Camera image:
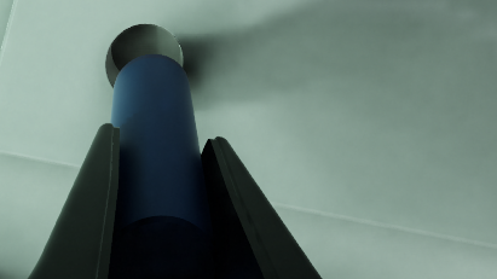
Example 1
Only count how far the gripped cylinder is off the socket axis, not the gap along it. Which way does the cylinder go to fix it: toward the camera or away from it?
Toward the camera, 4.0 mm.

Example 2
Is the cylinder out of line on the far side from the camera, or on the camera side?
On the far side from the camera, 4.0 mm.

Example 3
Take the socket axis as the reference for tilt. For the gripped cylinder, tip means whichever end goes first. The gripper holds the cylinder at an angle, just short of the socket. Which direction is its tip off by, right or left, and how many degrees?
Left, 2 degrees

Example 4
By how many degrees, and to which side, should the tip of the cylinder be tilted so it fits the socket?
2° to the right

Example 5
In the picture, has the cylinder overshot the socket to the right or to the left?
It has overshot to the right.

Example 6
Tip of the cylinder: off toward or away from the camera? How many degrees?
Toward, 10°

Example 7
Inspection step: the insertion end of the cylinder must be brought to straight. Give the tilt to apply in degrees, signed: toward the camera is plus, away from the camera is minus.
-10°

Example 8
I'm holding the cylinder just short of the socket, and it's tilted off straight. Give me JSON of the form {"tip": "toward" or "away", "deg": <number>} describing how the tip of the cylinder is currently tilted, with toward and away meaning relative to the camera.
{"tip": "toward", "deg": 10}
